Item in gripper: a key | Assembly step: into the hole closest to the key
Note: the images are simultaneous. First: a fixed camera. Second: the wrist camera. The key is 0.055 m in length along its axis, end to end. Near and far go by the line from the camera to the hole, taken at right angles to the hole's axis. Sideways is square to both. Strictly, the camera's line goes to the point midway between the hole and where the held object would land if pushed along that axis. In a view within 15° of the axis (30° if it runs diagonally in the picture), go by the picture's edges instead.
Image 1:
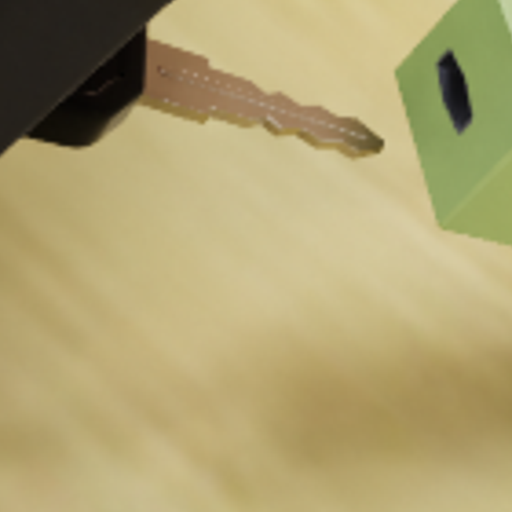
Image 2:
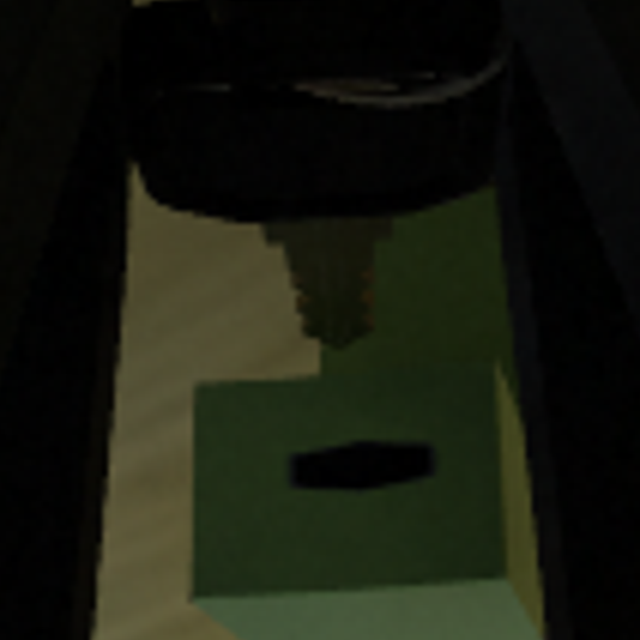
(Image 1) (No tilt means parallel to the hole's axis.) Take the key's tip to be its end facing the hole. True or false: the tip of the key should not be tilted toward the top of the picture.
False
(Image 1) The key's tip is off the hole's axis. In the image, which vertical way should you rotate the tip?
Up
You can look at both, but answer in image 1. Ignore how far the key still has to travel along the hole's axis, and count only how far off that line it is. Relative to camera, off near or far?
Far
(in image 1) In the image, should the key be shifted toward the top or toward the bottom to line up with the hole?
Toward the top
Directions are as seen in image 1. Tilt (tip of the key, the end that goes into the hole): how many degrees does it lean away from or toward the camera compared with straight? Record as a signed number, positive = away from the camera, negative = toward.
-9°
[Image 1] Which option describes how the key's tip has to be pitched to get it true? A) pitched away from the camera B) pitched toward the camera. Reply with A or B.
A
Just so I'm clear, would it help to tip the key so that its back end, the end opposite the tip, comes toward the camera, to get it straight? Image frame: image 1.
Yes
